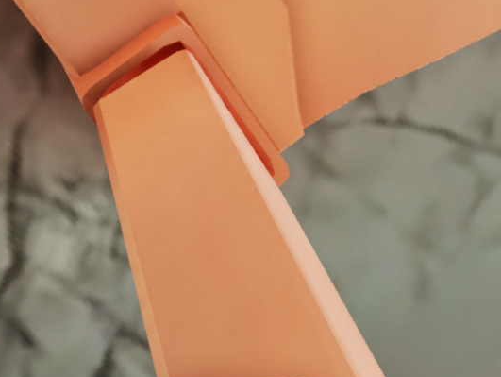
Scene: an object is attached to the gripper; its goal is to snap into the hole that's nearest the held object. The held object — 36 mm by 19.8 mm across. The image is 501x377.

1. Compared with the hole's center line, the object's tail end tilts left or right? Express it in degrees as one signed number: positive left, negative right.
7
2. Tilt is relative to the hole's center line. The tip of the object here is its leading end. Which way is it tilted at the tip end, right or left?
right
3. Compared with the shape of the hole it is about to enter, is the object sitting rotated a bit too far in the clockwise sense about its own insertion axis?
Yes
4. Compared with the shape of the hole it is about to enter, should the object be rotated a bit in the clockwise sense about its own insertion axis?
No
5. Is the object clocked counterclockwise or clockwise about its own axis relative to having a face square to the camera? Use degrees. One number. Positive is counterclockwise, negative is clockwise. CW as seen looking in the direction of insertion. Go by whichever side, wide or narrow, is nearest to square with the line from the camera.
10
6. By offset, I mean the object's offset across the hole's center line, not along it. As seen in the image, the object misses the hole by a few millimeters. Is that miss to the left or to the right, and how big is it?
To the left, 2.6 mm
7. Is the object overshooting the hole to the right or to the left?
left
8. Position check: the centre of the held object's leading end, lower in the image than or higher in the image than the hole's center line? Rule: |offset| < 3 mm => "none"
none
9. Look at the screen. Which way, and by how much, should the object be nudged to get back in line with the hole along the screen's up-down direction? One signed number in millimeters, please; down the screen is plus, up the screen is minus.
+1.1 mm
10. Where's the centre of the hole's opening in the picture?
x=189, y=138
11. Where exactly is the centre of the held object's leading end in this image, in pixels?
x=190, y=155
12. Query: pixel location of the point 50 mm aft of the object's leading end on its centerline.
x=260, y=323
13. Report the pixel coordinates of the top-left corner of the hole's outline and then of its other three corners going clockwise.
x=89, y=99, x=181, y=31, x=282, y=174, x=197, y=238
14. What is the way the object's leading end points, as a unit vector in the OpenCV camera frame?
[-0.12, -0.27, 0.96]
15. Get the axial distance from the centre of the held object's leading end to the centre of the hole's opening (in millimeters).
9.0 mm
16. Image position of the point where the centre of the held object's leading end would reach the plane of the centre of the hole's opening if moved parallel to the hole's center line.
x=176, y=134
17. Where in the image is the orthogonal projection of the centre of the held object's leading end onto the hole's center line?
x=204, y=159
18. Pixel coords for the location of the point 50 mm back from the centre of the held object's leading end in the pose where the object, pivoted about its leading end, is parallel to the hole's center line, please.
x=302, y=319
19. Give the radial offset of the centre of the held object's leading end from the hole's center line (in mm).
2.8 mm
